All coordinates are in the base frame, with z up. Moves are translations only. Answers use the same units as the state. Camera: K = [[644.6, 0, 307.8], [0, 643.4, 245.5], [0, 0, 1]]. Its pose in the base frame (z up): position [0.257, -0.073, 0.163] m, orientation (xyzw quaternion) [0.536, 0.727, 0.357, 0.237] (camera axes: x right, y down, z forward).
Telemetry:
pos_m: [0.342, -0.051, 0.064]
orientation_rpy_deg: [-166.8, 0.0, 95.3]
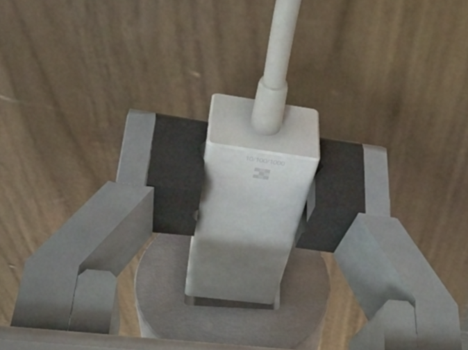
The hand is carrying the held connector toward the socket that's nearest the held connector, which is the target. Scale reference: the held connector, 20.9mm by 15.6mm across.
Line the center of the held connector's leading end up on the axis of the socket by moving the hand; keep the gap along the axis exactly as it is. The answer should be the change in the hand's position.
[0.000, 0.001, 0.000]
